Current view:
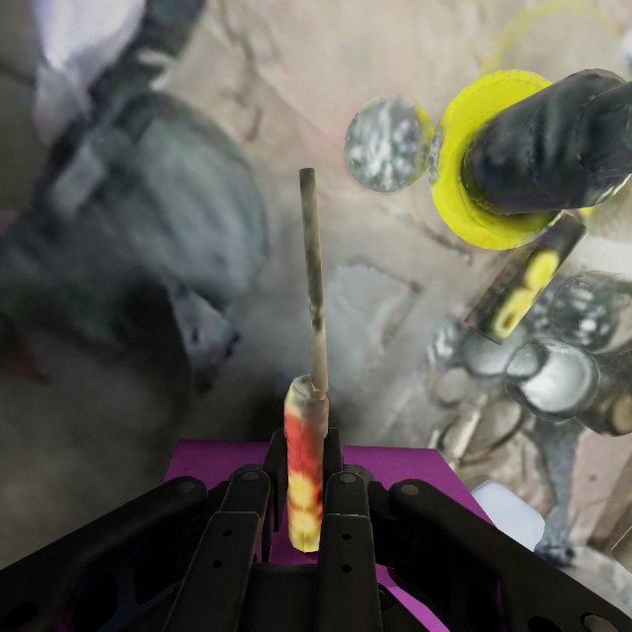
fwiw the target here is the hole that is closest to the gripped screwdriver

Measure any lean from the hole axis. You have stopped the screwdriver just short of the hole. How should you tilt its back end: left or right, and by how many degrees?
Right, 8°

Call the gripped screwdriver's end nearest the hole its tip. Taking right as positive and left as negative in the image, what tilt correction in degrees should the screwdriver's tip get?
-8°

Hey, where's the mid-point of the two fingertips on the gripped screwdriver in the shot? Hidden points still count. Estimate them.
[307, 451]

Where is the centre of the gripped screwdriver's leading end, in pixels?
[309, 535]

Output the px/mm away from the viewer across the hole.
1.8

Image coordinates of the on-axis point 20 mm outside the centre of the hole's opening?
[322, 502]

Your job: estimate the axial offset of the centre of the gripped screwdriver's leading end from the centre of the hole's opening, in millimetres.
2.3

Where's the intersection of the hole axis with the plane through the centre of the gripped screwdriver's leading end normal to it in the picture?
[318, 536]

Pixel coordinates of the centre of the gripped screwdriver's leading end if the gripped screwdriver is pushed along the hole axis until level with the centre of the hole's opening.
[308, 539]

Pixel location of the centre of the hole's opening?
[317, 541]

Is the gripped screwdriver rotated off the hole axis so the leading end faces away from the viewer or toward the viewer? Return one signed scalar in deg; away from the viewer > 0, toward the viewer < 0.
3

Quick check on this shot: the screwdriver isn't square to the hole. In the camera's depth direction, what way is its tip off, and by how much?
Away from the camera, 3°

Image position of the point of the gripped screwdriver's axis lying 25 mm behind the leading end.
[307, 487]
